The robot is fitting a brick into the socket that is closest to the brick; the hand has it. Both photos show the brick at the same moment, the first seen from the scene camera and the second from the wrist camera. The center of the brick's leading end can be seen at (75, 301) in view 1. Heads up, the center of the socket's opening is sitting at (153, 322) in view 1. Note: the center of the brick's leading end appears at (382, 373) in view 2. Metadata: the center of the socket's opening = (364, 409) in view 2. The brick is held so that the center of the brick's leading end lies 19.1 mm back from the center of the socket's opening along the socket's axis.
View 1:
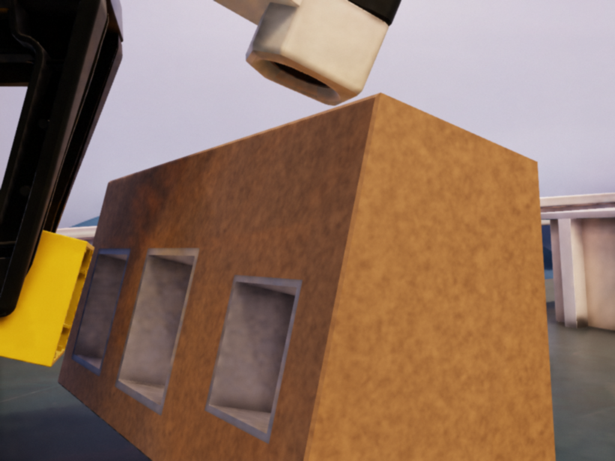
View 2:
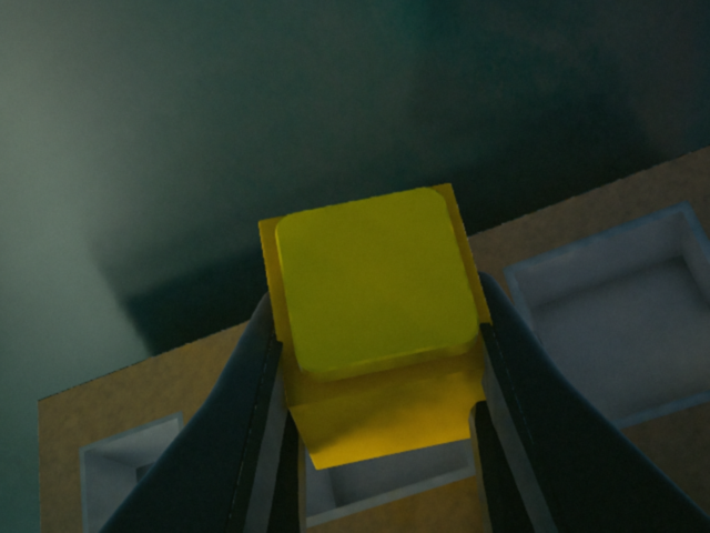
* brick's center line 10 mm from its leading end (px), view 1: (36, 292)
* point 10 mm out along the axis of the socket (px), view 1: (117, 315)
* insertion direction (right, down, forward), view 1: [0.84, 0.25, 0.49]
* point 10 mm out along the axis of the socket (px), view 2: (348, 397)
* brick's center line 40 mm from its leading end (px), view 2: (374, 283)
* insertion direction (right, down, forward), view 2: [0.35, 0.40, 0.85]
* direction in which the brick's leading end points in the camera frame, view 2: [0.06, 0.45, 0.89]
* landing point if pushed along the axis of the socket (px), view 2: (410, 399)
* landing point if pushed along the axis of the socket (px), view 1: (142, 314)
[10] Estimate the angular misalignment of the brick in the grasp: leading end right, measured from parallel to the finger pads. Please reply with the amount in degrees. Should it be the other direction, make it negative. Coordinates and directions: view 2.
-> 0
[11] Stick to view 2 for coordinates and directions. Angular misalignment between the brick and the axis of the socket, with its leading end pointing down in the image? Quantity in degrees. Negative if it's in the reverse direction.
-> 2
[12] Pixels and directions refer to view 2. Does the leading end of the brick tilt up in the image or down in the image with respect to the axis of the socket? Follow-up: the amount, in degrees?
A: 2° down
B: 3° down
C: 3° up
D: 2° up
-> A
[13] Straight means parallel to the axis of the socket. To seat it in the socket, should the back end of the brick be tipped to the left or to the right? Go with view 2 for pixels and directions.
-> left
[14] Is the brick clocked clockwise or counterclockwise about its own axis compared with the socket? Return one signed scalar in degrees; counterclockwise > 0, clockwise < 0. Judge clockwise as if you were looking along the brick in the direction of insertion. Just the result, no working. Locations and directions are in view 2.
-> -2
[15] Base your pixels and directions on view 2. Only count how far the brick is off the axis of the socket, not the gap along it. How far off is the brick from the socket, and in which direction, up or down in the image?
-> 1.2 mm up
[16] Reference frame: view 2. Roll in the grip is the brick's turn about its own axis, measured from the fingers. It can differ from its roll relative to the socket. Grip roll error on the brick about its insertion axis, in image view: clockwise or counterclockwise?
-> counterclockwise
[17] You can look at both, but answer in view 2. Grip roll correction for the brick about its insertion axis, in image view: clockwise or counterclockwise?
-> clockwise
